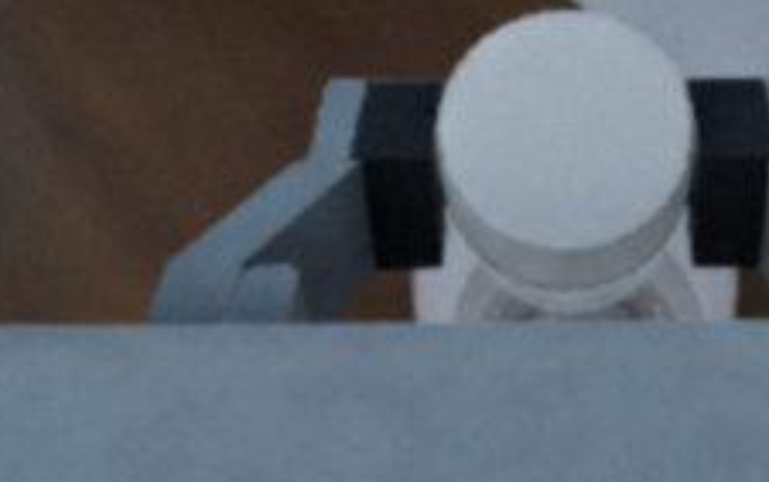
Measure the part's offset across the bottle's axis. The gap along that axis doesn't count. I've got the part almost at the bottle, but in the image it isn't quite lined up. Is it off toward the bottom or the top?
bottom
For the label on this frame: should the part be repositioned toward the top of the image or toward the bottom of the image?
Top
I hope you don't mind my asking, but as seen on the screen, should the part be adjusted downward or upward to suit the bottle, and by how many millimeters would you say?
Upward, 4.4 mm
